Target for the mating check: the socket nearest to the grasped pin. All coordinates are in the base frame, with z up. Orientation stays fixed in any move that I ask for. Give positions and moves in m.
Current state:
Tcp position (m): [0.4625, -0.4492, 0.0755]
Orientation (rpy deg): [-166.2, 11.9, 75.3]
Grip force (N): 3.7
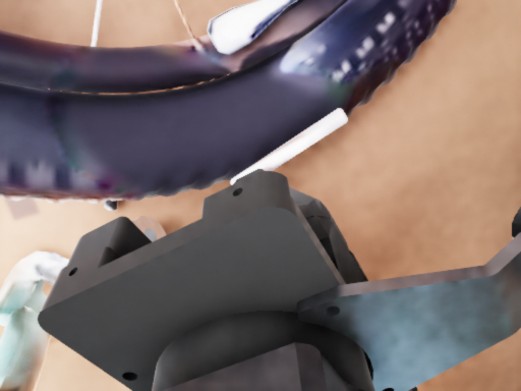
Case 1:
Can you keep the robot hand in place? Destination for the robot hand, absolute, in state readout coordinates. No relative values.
[0.4625, -0.4492, 0.0755]
